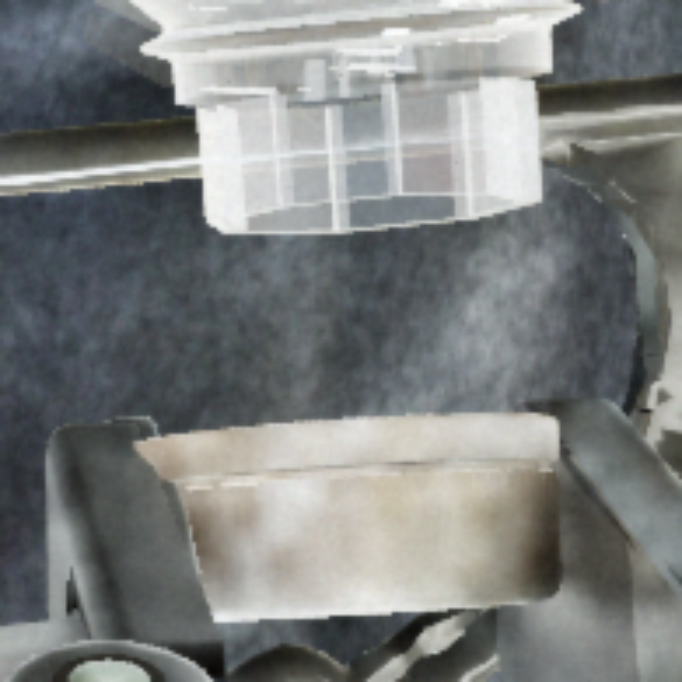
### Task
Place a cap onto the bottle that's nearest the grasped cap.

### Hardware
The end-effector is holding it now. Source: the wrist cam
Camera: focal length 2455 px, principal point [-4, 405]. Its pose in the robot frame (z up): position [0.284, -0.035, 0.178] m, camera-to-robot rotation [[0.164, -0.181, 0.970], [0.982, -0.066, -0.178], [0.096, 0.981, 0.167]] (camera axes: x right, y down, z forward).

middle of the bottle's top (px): [370, 211]
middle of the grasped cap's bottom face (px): [339, 432]
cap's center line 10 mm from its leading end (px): [349, 582]
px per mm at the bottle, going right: 14.7
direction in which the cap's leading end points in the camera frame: [-0.06, -1.00, 0.08]
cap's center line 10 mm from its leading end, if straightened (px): [350, 577]
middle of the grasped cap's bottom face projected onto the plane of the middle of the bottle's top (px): [324, 228]
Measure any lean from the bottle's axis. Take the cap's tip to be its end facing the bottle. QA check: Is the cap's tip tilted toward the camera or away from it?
The tip is tilted 14° away from the camera.
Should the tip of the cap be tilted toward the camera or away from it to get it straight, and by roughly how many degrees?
Toward the camera, 14°
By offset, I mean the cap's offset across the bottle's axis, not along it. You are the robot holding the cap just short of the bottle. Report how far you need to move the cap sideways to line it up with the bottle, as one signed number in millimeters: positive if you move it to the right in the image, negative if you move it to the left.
+3.2 mm
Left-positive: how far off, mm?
3.2 mm
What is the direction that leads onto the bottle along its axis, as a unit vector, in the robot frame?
[0.00, 0.00, -1.00]
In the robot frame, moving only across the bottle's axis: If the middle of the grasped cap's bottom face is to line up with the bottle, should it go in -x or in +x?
+x
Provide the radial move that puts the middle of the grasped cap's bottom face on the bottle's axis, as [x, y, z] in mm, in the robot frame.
[8.4, 2.9, 0.0]
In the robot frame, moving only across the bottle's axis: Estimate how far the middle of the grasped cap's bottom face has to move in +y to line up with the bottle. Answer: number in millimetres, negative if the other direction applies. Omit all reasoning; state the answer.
2.9
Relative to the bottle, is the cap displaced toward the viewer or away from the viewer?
Toward the viewer
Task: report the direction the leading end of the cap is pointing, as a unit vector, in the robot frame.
[0.25, 0.00, -0.97]
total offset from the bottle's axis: 8.9 mm
